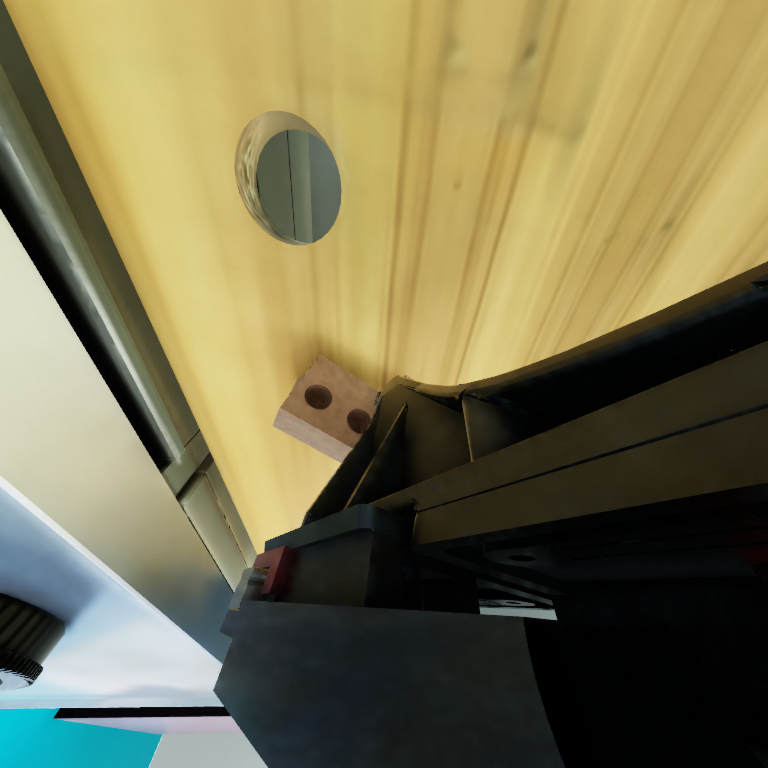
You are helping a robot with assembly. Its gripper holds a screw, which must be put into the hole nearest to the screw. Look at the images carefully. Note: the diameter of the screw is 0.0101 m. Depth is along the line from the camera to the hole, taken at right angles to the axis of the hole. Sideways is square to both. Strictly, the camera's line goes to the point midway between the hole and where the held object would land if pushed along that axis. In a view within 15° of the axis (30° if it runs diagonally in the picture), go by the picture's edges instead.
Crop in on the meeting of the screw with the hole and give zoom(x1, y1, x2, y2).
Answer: zoom(330, 350, 440, 460)
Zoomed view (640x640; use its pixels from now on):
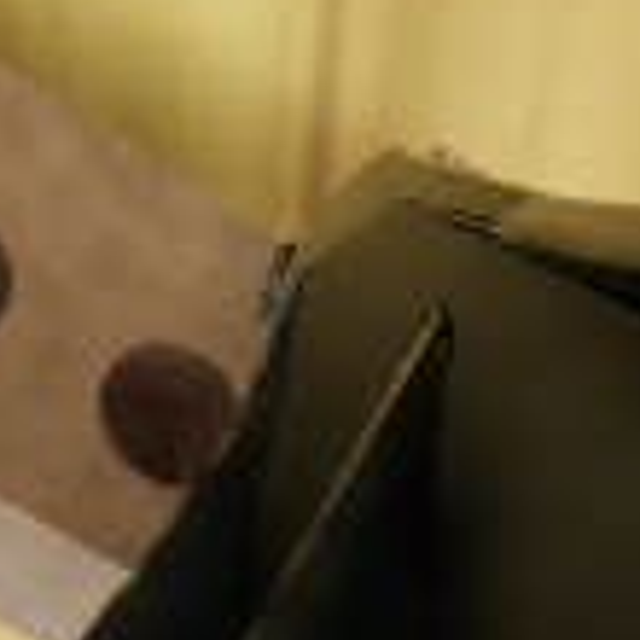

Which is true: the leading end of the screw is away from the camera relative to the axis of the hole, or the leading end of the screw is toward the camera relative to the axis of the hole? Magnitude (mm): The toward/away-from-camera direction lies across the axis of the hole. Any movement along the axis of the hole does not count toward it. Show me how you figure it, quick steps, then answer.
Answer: Leading end at (269, 330), hole at (172, 412)
Gap along the axis ≈ 14.2 mm
Pushed straight in, it lands at (207, 388)
Its miss has a component of 41.8 px away from the camera
Scale that way ≈ 8.19 px/mm
Offset = 41.8 / 8.19 = 5.1 mm
Answer: away, 5.1 mm

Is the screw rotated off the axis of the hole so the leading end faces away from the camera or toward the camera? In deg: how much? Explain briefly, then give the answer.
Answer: If it were straight, the screw would be seen about 38° from end-on
It's seen about 53° from end-on
Its tail end leans 53 - 38 = 15° away from the camera, so its leading end points toward the camera
Answer: toward, 15 degrees

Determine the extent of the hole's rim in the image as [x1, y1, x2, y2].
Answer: [98, 340, 243, 487]

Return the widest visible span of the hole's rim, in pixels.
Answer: 157 px

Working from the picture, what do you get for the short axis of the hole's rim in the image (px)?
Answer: 133 px

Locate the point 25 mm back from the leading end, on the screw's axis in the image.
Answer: (438, 174)

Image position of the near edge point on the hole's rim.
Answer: (121, 459)

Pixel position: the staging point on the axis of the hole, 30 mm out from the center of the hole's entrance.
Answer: (314, 280)

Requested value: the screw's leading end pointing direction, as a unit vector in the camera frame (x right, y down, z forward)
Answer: [-0.61, 0.60, 0.52]

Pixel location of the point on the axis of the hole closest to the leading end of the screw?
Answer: (233, 355)
